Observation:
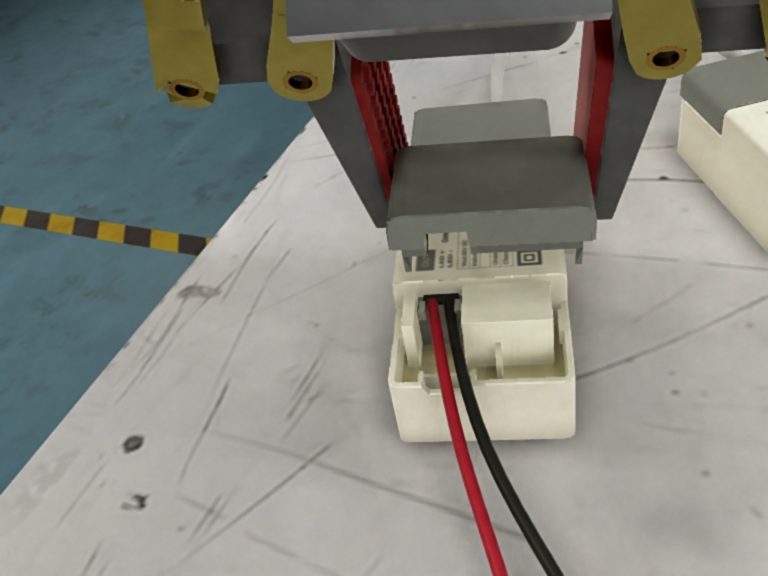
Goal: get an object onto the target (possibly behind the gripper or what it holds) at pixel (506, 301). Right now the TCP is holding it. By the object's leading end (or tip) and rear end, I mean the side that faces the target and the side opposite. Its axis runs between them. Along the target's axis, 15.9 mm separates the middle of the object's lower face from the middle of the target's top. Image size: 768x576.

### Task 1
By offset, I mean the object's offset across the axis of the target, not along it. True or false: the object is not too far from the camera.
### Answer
False
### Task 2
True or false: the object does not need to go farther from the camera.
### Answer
True
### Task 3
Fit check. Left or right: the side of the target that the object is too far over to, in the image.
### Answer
Left
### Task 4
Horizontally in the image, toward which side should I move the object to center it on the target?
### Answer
The right.
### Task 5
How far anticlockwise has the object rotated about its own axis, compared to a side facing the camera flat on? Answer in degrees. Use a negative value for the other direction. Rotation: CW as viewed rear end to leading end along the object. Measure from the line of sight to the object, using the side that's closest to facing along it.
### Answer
-1
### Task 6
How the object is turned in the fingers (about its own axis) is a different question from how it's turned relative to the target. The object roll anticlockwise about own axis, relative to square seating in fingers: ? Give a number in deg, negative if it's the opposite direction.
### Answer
1
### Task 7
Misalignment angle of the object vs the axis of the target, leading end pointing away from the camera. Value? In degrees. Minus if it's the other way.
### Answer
0
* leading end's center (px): (491, 237)
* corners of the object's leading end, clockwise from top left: (411, 210), (572, 201), (581, 266), (405, 274)
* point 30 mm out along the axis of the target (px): (498, 191)
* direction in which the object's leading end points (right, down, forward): [0.13, 0.74, 0.66]
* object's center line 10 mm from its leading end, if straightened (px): (488, 199)
